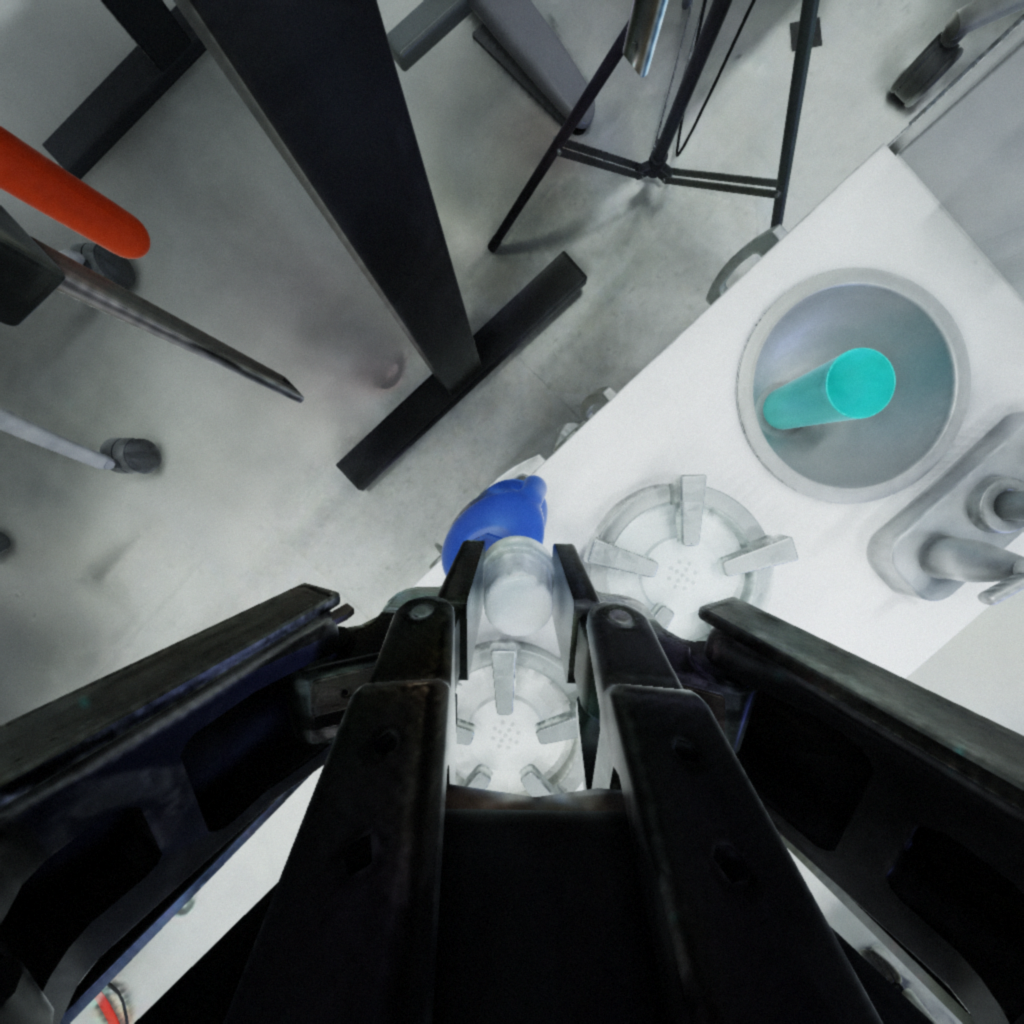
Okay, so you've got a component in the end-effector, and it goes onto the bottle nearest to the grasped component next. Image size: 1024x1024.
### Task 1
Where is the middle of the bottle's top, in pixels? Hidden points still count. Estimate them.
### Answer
(488, 558)
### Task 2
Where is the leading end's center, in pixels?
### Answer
(517, 568)
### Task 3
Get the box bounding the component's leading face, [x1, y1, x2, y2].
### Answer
[480, 534, 553, 601]
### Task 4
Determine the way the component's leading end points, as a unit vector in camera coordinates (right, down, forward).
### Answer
[0.00, -0.29, 0.96]
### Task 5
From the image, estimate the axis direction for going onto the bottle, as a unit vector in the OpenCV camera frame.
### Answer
[0.00, -0.05, 1.00]
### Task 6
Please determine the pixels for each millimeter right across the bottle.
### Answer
2.5
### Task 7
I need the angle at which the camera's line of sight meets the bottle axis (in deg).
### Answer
11°
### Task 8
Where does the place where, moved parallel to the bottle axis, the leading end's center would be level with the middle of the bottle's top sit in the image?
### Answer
(516, 557)
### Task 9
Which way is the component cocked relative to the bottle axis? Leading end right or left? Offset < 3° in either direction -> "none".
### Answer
none
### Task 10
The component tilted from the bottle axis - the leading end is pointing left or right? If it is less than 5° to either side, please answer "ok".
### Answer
ok
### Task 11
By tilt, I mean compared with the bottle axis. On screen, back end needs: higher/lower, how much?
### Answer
Higher, 14°
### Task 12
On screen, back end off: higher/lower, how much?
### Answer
Lower, 14°
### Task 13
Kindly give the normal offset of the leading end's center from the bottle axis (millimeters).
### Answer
11.6 mm
